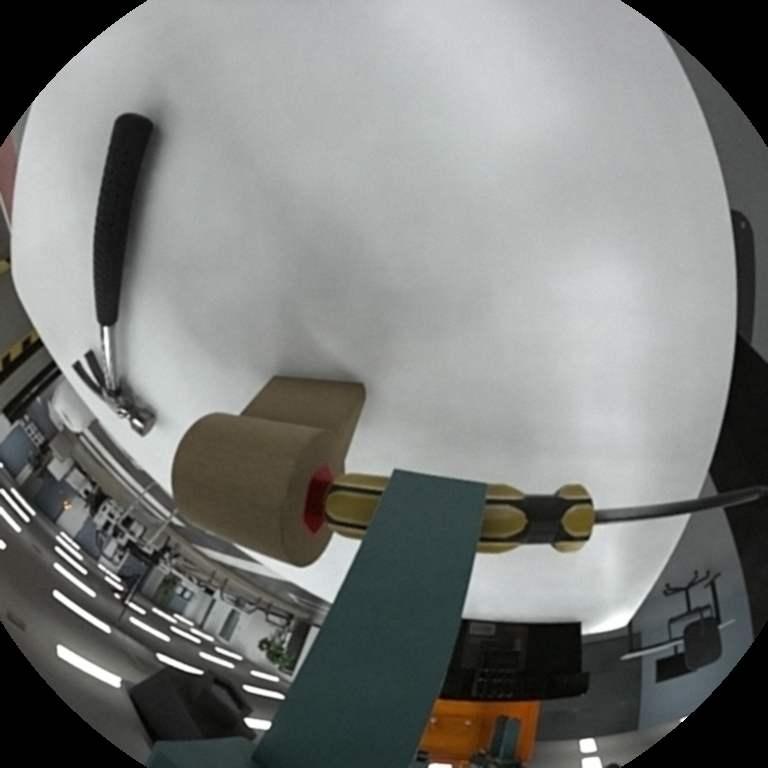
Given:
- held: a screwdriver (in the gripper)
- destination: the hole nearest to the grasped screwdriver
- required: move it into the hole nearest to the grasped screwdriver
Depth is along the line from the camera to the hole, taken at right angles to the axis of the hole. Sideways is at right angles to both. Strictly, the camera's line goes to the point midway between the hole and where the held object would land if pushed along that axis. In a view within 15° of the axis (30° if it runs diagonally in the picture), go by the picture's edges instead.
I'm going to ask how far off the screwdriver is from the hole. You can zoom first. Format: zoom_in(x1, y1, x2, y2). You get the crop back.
zoom_in(190, 300, 580, 690)
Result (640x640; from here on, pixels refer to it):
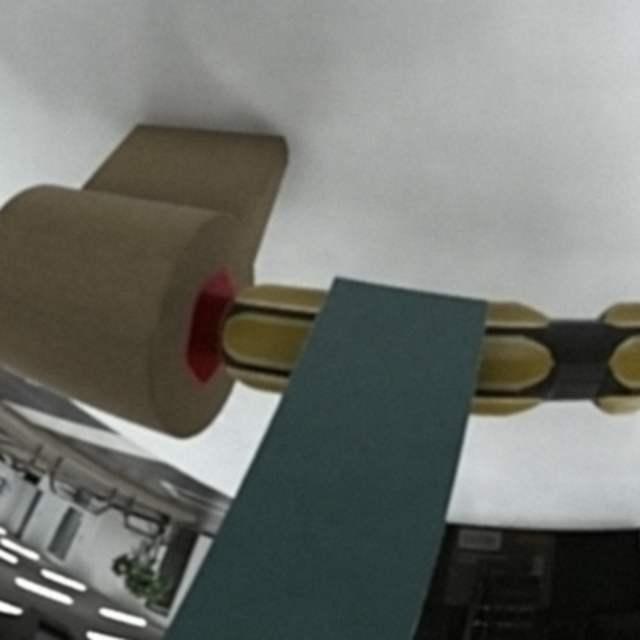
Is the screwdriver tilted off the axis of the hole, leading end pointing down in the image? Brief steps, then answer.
Leading end at (225, 330)
50 mm back along its center line: (493, 358)
If it were straight, that would be at (491, 370)
The difference has a component of 11.7 px up in the image
At about 5.55 px/mm, that's 11.7 / 5.55 = 2.1 mm
Its back end leans asin(2.1 / 50) = 2° that way, so its leading end points down in the image
=> Yes
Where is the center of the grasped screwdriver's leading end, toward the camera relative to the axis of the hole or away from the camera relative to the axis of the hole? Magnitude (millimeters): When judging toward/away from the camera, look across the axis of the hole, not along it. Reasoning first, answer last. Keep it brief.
Leading end at (225, 330), hole at (213, 328)
Gap along the axis ≈ 5.6 mm
Pushed straight in, it lands at (199, 324)
Its miss has a component of 14.8 px toward the camera
Scale that way ≈ 1.95 px/mm
Offset = 14.8 / 1.95 = 7.6 mm
=> 7.6 mm toward
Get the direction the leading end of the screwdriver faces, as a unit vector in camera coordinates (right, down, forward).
[-0.97, -0.03, 0.25]
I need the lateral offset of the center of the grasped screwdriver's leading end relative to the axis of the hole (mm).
7.6
